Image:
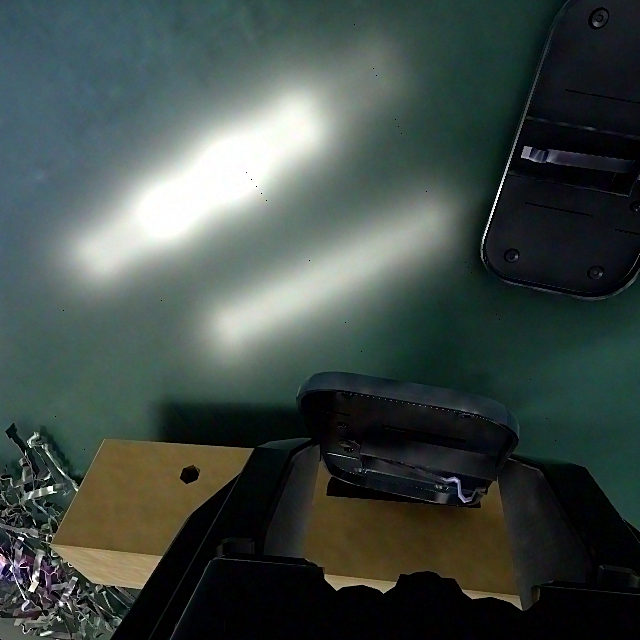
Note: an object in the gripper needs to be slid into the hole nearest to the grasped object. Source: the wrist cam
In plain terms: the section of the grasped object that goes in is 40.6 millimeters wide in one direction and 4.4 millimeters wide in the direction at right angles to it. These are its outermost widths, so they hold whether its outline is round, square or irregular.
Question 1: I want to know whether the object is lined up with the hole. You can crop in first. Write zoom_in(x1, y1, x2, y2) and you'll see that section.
zoom_in(190, 230, 570, 610)
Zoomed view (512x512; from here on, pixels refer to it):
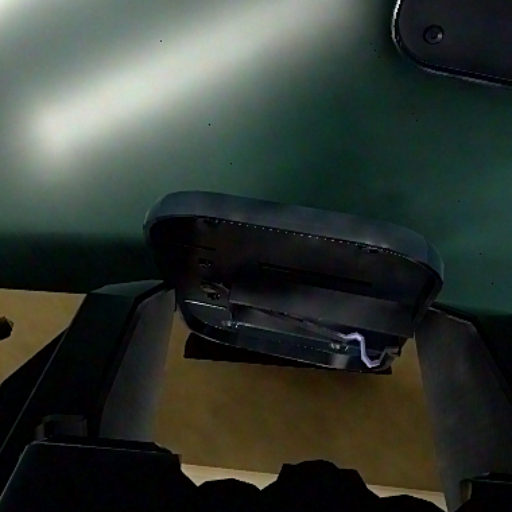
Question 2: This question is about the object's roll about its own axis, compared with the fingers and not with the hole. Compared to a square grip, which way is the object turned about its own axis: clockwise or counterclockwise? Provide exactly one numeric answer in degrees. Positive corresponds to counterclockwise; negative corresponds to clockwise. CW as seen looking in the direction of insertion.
-8
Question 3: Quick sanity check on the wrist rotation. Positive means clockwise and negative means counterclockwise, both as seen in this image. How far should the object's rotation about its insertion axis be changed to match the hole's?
-7°
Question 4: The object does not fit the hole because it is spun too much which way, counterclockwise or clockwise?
clockwise
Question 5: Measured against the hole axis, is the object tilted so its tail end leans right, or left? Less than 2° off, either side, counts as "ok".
ok
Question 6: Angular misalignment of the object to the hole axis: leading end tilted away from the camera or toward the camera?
Away
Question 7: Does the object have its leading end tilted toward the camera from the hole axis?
No
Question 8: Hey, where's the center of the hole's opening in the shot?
(285, 351)
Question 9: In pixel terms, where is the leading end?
(283, 347)
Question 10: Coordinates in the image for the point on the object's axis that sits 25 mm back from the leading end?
(284, 314)
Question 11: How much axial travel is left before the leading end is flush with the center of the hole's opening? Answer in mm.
1.2 mm
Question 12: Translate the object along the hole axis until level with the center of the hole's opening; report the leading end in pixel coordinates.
(283, 350)
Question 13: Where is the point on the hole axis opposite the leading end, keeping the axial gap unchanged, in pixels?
(285, 348)
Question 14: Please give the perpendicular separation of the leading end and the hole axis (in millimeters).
0.5
